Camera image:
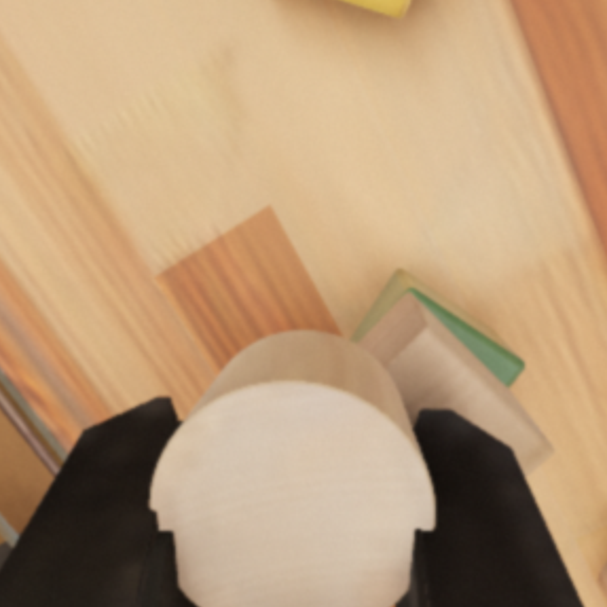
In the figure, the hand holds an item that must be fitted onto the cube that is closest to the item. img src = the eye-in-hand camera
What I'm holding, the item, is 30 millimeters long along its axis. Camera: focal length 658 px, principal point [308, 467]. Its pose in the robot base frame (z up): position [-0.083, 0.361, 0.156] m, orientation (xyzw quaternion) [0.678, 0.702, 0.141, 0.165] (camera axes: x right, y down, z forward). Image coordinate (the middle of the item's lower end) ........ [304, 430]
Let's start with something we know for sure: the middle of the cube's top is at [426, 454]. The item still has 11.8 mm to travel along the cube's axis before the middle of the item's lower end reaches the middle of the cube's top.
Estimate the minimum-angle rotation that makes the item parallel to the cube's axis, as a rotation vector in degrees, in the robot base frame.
[0, 4, 0]

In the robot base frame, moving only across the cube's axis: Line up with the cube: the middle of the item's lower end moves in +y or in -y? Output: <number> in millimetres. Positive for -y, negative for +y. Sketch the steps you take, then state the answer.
Move right ≈ 17.6 mm, along [-0.16, 0.99, 0.00]
Move away from the camera ≈ 11.0 mm, along [0.99, 0.16, 0.00]
y: 17.6 × 0.99 + 11.0 × 0.16 = 19.2 mm
Answer: -19.2

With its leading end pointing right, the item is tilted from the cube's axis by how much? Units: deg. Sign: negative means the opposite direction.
-1

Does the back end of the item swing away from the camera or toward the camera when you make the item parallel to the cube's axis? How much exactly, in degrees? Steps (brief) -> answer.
If it were straight, the item would be seen about 22° from end-on
It's seen about 17° from end-on
Its back end leans 22 - 17 = 5° toward the camera, so its leading end points away from the camera
Answer: 5° away

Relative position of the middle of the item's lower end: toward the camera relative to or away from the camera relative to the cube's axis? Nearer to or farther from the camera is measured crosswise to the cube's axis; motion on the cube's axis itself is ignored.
toward

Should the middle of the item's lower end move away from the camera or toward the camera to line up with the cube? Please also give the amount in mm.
11.0 mm away

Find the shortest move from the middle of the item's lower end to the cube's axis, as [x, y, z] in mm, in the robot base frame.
[8.0, 19.2, 0.0]
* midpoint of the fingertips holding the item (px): [300, 463]
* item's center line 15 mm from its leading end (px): [299, 468]
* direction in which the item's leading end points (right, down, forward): [0.04, -0.35, 0.94]
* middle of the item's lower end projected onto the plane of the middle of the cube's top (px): [308, 402]
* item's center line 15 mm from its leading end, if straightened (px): [298, 477]
